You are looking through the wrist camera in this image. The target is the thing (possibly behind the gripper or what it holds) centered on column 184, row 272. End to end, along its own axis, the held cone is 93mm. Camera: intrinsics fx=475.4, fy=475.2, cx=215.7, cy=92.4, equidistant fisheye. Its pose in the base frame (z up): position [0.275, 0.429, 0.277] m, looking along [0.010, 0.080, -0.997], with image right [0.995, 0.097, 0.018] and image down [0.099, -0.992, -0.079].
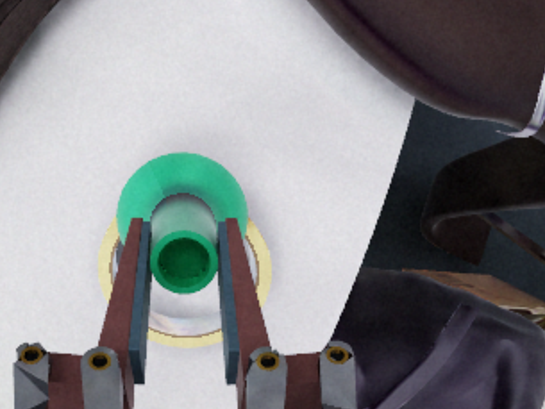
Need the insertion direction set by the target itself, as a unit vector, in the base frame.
[0.00, 0.00, -1.00]
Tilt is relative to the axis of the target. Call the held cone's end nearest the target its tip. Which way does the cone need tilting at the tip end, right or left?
Right
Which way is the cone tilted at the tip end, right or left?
Left
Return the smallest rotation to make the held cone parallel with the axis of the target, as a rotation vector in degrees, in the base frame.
[0, -4, 0]
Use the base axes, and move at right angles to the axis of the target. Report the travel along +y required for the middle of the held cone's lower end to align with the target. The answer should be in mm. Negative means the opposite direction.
-32.0
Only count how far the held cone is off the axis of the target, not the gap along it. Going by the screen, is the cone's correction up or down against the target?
The correction is down on the screen.
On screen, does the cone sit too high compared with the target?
Yes
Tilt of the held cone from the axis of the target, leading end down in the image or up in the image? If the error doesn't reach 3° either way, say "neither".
neither
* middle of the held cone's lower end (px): (182, 217)
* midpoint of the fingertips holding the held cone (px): (184, 243)
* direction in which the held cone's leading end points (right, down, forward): [-0.08, 0.07, 0.99]
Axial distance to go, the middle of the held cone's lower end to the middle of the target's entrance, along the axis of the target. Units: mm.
Unclear at this size: probably 0 to 8 mm. A closer look would settle it.
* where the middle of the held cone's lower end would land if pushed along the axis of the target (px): (182, 215)
